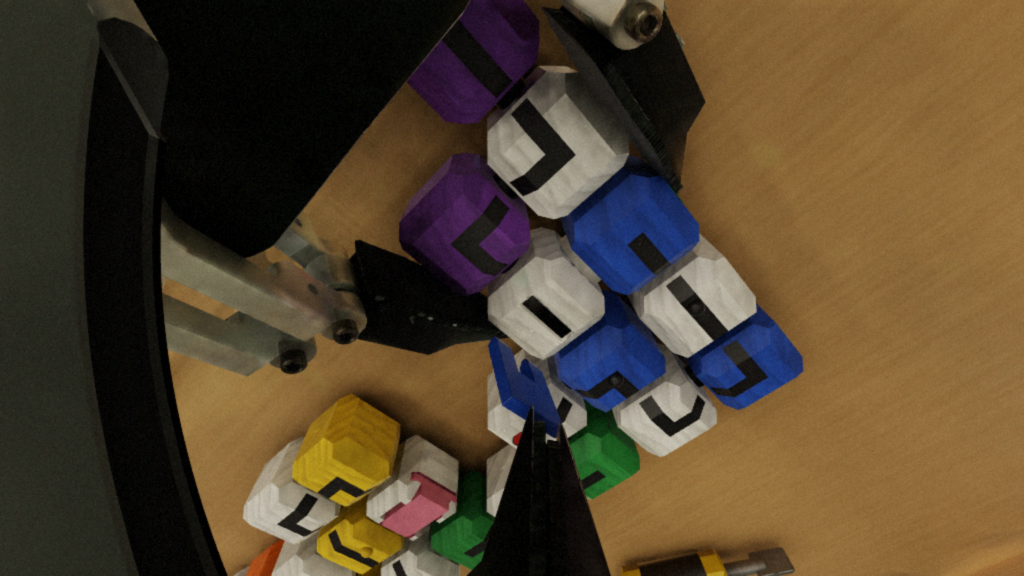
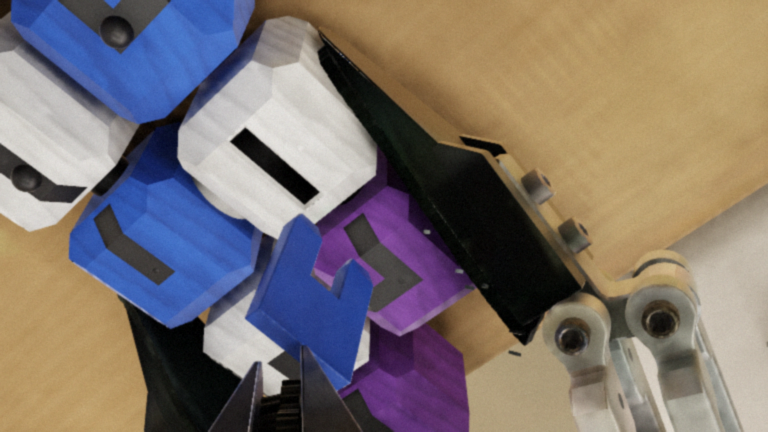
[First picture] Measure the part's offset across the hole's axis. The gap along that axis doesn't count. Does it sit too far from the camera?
No.

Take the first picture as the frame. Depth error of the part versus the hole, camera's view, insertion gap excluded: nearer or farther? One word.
nearer

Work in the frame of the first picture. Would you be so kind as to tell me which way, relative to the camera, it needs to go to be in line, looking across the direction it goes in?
Away from the camera

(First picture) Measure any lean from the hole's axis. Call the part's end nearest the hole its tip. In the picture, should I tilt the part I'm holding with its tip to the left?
No

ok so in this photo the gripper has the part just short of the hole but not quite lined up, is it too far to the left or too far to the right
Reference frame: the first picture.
too far to the left

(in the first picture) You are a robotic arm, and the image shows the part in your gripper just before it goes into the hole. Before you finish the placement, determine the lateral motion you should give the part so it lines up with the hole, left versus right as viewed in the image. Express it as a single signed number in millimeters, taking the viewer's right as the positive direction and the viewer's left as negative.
+10 mm
